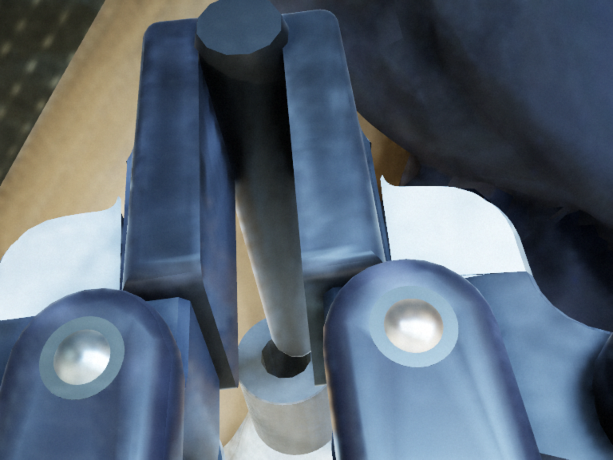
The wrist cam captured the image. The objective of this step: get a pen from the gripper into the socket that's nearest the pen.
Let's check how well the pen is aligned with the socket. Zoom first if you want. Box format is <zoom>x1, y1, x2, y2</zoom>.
<zoom>160, 170, 430, 440</zoom>
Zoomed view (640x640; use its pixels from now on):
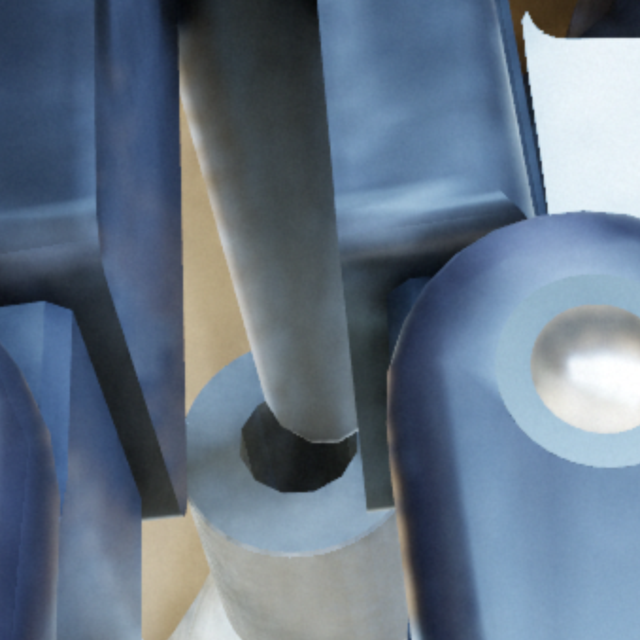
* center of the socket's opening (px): (298, 440)
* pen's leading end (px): (325, 399)
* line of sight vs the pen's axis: 21 degrees
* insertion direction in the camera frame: [0.08, 0.65, 0.76]
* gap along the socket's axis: 7.7 mm
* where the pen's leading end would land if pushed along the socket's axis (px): (332, 439)
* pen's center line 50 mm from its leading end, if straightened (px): (261, 36)
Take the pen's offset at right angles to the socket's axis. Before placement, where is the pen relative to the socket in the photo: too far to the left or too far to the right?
It's too far to the right.
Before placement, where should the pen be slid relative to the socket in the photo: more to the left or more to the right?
It should be slid more to the left.
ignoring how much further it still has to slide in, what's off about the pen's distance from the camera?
it's too close
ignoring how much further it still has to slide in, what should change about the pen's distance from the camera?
make it farther
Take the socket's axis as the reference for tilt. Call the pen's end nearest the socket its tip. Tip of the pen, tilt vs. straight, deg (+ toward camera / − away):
-11°
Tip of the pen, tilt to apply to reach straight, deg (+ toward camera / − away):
11°
